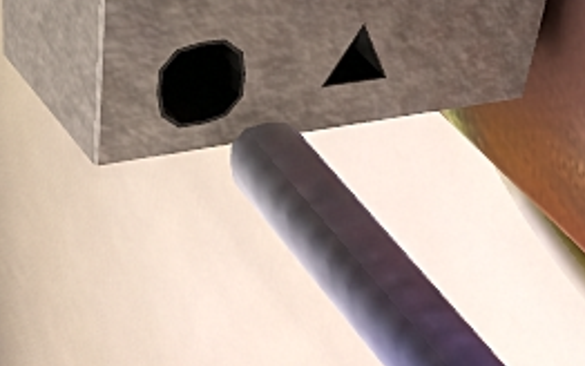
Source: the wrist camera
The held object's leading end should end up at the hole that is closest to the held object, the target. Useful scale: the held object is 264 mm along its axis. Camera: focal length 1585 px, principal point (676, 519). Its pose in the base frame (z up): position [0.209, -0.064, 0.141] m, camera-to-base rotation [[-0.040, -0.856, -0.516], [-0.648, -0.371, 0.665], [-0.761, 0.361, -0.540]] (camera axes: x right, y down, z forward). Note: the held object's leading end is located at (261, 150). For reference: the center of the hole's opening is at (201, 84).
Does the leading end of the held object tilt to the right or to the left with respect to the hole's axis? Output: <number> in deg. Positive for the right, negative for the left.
1.1
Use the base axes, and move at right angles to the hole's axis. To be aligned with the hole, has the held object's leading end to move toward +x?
yes
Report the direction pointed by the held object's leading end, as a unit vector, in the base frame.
[0.23, 0.97, -0.12]
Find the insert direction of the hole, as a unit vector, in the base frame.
[0.37, 0.93, 0.00]
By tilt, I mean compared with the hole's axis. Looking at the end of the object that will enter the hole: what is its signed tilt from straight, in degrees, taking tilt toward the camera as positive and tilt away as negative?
-10.4°
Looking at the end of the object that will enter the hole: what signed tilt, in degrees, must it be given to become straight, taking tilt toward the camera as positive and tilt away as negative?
10.4°
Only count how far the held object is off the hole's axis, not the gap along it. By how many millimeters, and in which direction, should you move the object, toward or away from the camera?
2 mm toward the camera
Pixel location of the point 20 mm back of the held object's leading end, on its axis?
(352, 258)
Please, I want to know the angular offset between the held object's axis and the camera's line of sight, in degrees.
34.9
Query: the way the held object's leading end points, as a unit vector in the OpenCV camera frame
[-0.55, -0.60, 0.59]
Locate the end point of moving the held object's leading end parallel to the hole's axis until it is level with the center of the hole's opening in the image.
(210, 94)
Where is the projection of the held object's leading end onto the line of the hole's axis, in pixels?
(252, 140)
